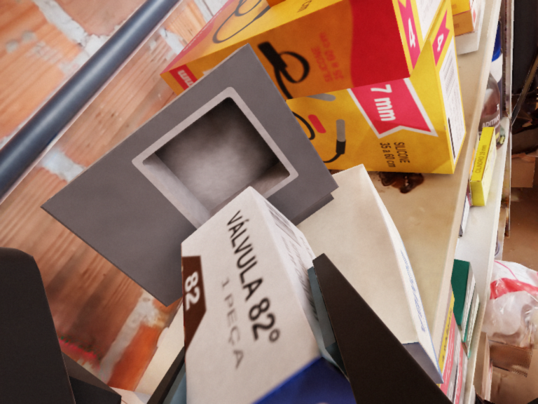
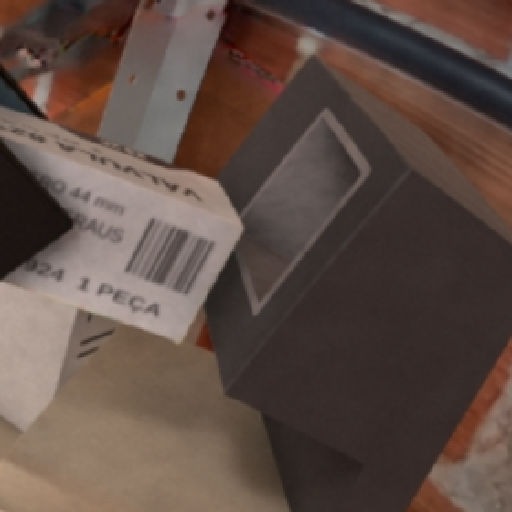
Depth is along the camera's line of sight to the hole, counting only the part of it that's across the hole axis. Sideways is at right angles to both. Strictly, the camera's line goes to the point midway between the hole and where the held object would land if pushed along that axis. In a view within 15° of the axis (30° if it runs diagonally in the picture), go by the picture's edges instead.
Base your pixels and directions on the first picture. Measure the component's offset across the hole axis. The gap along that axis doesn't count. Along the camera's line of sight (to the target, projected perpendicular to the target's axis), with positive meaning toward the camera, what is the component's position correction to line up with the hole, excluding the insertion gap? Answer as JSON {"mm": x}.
{"mm": 28.4}

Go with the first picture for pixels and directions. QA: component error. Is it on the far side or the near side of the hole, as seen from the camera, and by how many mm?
Far side, 28.4 mm

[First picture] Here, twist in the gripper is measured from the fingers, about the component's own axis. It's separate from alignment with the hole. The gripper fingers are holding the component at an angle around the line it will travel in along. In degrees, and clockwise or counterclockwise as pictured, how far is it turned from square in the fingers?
5 degrees, counterclockwise

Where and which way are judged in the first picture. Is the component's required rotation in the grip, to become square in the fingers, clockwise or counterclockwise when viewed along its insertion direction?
Clockwise

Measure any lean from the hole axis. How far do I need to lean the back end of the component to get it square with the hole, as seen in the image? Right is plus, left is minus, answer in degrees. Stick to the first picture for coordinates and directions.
-3°

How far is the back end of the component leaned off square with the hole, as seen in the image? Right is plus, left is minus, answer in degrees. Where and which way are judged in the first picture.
3°

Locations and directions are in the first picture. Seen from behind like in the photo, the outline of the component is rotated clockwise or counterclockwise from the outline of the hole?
counterclockwise

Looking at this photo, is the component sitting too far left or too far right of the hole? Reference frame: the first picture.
It's sitting too far right.

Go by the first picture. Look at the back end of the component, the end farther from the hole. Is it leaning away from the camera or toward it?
Away

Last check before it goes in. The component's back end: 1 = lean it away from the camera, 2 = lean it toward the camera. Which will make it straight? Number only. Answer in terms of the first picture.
2

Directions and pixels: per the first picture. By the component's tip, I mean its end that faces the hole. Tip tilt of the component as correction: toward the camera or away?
As correction, the tip should be tilted 5° away from the camera.
